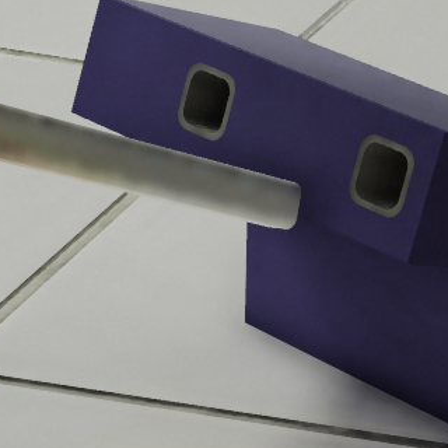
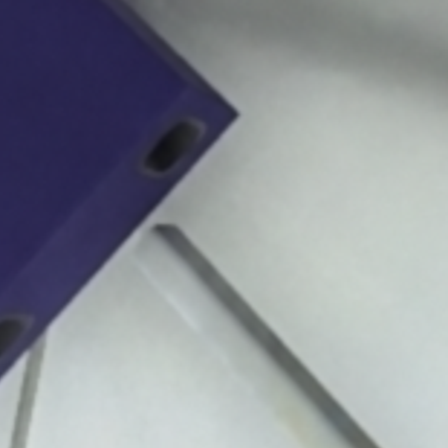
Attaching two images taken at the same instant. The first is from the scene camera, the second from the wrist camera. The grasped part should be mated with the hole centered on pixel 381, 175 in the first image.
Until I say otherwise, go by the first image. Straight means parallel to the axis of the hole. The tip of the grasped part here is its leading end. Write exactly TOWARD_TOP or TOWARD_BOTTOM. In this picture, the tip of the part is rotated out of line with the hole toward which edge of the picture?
TOWARD_BOTTOM
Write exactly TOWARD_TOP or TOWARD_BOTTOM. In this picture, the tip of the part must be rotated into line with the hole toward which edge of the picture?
TOWARD_TOP
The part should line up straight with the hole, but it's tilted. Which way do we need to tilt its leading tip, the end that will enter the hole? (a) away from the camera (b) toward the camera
b
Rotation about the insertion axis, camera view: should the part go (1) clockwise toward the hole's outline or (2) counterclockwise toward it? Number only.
1
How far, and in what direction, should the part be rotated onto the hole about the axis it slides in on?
13 degrees clockwise
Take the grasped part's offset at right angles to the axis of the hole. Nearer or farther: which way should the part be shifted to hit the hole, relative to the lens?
Nearer
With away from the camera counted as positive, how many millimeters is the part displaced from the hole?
10 mm
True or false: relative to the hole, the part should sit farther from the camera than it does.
False
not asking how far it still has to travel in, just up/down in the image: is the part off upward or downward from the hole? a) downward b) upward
a
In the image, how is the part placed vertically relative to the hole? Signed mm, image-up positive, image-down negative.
-4 mm
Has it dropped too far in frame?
Yes
